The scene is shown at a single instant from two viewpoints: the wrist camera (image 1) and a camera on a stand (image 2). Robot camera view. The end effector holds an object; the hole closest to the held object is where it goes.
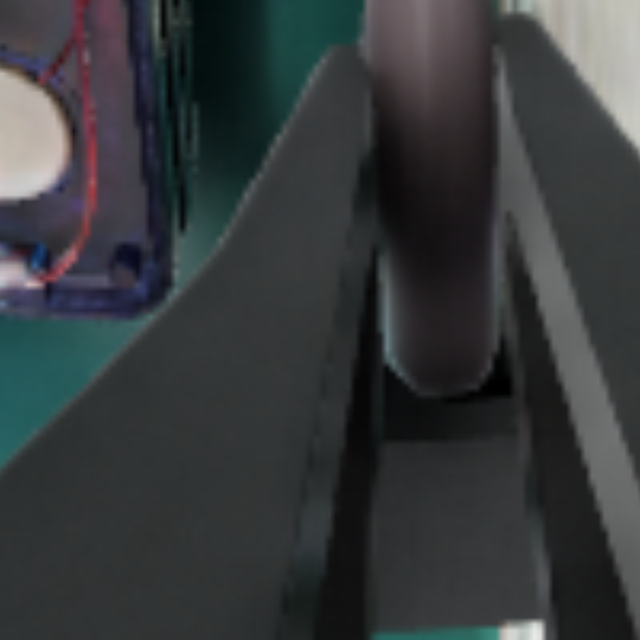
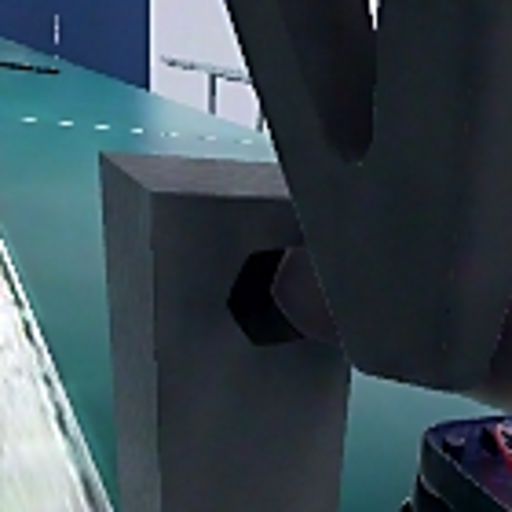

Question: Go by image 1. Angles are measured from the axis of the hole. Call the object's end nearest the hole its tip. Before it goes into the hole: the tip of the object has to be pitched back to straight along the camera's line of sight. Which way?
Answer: Toward the lens

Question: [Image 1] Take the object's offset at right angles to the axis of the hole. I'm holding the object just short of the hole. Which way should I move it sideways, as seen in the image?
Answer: Right.

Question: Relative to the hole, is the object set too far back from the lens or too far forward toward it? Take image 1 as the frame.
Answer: Too far forward toward the lens, 2 mm.
